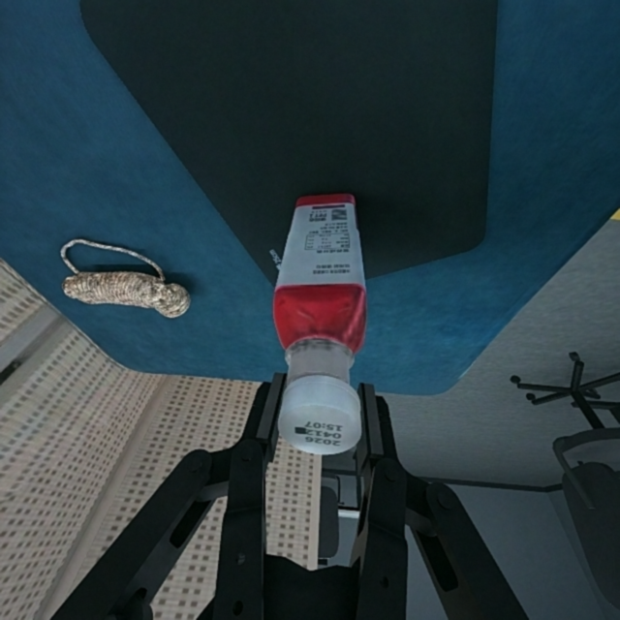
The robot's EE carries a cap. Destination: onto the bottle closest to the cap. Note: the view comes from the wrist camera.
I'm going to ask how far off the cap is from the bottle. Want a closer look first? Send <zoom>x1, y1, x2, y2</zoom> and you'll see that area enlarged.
<zoom>250, 330, 380, 460</zoom>
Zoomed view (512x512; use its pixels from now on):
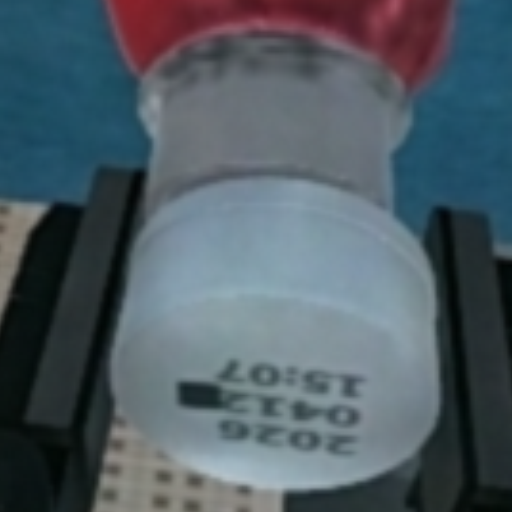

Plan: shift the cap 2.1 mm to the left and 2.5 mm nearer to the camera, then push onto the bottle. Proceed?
Not yet. Tilt the cap's tail end 15 deg further from the camera, pivoting on its leading end. Then make that move, and guide it straight on.

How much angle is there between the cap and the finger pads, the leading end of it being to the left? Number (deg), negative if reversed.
0

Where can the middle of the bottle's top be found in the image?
(267, 225)

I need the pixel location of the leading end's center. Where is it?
(280, 283)

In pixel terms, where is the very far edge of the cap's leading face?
(273, 374)

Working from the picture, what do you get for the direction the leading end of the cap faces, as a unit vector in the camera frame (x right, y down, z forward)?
[0.10, -0.53, 0.84]

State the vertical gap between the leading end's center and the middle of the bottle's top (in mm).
6.8

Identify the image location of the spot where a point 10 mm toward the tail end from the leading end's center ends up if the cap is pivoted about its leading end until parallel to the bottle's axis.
(276, 361)

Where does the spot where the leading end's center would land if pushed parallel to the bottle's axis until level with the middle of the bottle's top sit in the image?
(282, 234)
